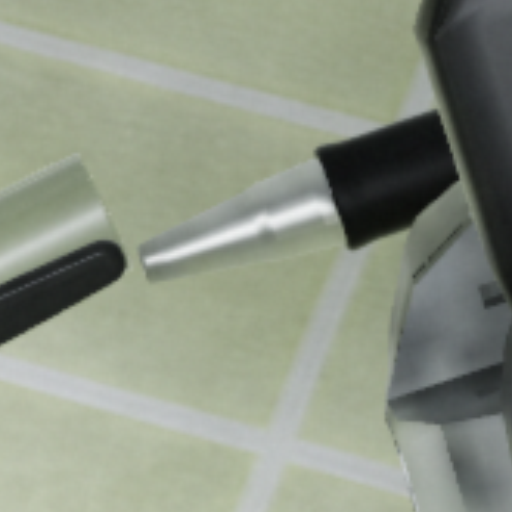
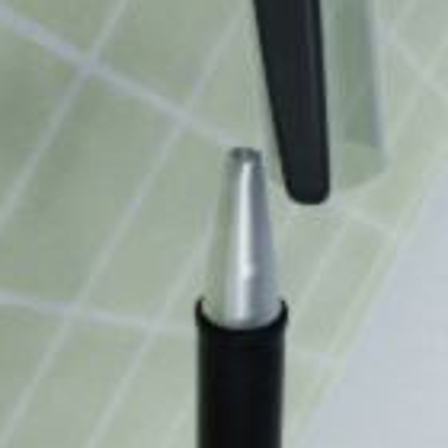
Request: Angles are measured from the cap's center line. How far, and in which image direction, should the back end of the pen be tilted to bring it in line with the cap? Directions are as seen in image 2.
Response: 8° to the right
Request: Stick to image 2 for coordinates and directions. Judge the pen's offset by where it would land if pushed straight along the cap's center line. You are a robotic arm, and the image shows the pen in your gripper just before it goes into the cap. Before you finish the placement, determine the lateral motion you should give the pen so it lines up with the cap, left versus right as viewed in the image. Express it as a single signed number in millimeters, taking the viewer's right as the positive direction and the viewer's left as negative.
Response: +7 mm
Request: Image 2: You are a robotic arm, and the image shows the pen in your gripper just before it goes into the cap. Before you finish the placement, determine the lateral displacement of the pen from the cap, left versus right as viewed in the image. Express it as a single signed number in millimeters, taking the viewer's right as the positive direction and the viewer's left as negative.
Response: -7 mm
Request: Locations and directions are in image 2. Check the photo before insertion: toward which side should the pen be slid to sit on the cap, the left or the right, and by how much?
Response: The right, 7 mm
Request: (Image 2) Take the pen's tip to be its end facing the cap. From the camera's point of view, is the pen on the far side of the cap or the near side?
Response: The far side
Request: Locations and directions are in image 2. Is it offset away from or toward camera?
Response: Away
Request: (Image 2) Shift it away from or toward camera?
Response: Toward
